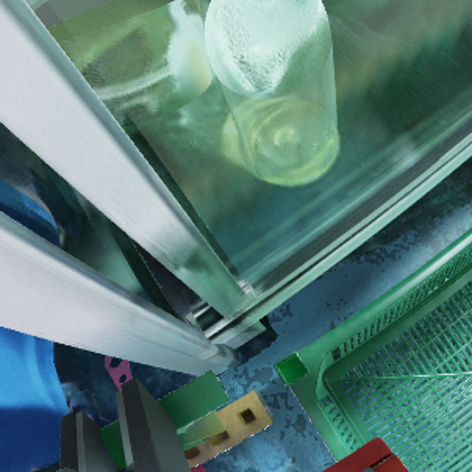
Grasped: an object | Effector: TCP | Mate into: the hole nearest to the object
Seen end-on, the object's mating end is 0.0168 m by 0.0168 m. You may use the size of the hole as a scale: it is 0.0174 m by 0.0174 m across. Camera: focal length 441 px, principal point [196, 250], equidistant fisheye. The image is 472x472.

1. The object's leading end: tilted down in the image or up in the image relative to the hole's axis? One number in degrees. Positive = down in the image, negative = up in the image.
1
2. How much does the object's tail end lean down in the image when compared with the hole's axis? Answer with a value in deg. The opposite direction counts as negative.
-1
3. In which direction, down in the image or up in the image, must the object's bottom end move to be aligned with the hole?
Down
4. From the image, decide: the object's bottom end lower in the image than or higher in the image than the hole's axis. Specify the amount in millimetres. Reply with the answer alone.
9.2 mm higher
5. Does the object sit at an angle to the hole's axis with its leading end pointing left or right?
Left
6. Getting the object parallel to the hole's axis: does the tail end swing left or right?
Left
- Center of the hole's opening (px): [216, 433]
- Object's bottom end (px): [211, 424]
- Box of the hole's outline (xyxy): [203, 420, 230, 447]
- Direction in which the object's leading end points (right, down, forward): [0.20, 0.34, 0.92]
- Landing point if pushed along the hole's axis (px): [218, 423]
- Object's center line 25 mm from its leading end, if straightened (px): [203, 426]
